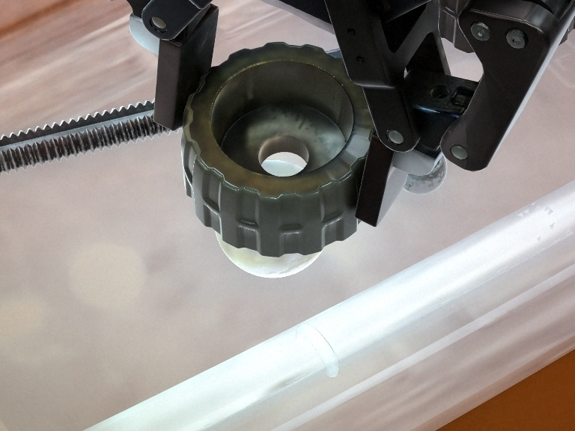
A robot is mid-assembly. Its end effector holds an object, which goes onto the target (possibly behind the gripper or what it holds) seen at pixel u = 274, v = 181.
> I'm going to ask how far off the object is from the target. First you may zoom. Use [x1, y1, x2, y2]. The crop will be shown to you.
[80, 20, 430, 370]
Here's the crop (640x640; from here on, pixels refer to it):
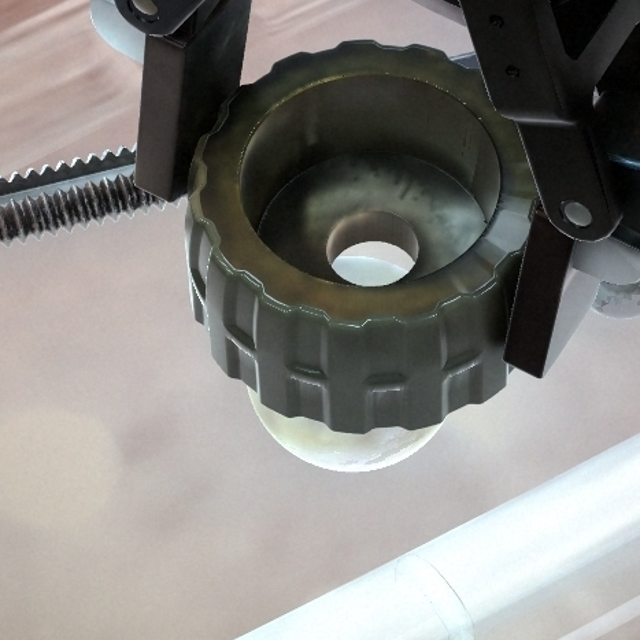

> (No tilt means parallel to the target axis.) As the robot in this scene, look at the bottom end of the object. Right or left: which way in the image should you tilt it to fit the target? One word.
left

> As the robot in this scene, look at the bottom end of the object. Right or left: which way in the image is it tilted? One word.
right

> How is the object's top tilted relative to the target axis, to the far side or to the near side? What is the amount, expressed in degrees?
6 degrees to the near side

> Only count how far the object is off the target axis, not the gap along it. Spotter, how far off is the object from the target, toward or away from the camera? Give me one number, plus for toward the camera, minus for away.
-0.6 mm

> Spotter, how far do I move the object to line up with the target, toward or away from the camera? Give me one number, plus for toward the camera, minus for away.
+0.6 mm

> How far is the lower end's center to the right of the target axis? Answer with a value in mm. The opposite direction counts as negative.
2.7
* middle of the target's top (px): [356, 296]
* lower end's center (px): [373, 281]
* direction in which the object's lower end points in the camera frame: [0.02, 0.54, 0.84]
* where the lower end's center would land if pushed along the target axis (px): [372, 294]
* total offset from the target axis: 2.8 mm
